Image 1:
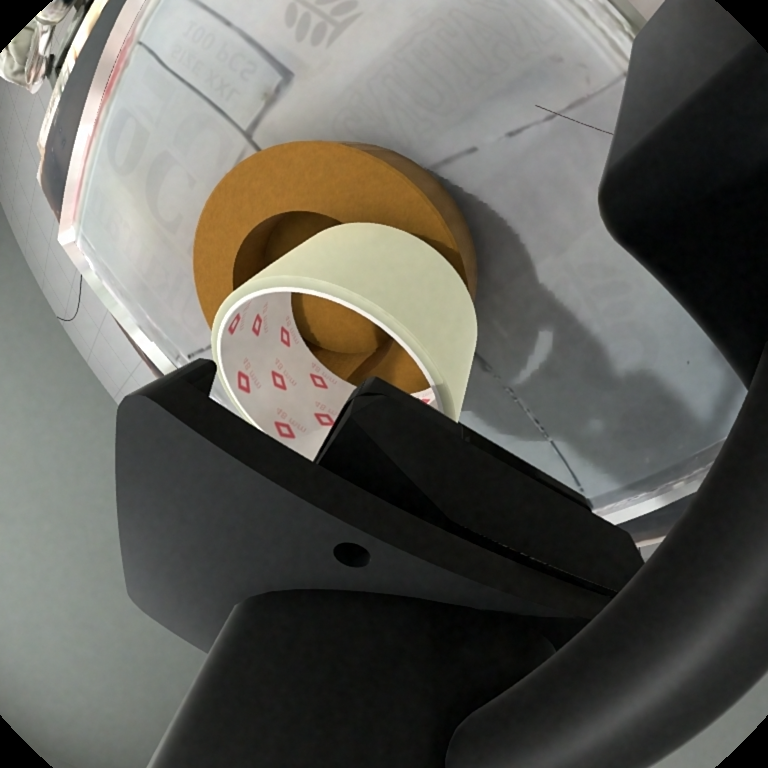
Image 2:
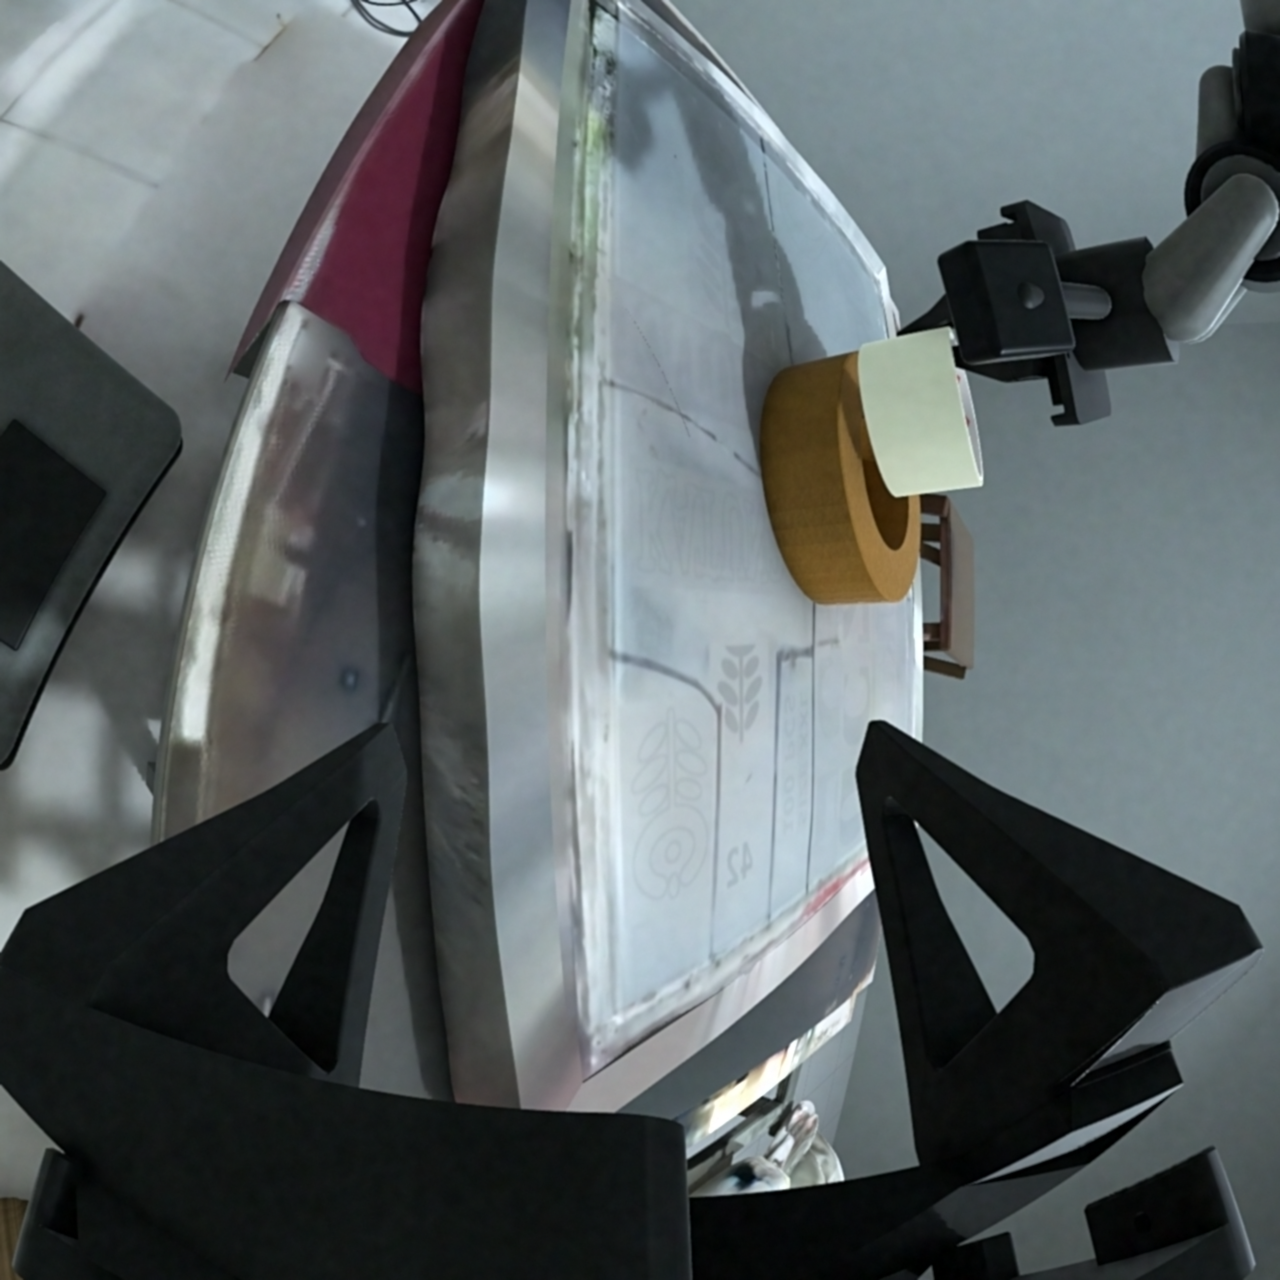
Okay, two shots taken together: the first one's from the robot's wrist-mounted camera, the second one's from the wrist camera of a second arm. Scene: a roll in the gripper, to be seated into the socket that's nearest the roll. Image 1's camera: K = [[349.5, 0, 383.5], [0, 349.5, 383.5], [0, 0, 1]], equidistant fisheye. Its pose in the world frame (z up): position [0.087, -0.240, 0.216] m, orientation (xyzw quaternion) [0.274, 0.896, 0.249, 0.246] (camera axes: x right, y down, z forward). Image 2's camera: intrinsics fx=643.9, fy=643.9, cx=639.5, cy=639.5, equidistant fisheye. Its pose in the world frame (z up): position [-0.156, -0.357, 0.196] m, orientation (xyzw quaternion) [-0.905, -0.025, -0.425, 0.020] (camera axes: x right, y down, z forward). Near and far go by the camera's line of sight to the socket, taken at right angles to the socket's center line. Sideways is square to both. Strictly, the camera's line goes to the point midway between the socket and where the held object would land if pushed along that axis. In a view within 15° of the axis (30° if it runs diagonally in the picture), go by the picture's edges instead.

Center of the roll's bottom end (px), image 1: (372, 323)
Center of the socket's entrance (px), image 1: (306, 304)
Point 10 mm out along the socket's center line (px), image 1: (295, 313)
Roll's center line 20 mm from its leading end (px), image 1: (352, 351)
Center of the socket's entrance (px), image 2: (887, 475)
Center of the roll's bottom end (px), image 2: (882, 420)
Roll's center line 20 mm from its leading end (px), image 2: (917, 413)
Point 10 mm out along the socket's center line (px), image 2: (903, 473)
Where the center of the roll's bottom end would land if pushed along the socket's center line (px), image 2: (869, 422)
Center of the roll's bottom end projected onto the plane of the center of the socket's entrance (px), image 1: (377, 316)
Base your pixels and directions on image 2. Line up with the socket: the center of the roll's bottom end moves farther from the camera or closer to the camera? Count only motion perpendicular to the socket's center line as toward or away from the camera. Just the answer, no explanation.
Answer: Farther
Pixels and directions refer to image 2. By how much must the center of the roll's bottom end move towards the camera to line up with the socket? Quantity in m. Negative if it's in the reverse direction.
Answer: -0.0155
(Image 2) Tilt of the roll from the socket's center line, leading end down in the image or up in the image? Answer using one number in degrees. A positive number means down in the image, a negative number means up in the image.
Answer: +1
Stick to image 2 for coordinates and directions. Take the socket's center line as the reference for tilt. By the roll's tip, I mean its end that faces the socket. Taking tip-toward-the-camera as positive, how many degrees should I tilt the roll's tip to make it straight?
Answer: -4 degrees
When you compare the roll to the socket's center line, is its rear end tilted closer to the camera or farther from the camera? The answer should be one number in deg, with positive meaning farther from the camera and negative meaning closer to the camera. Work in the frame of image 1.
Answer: +4
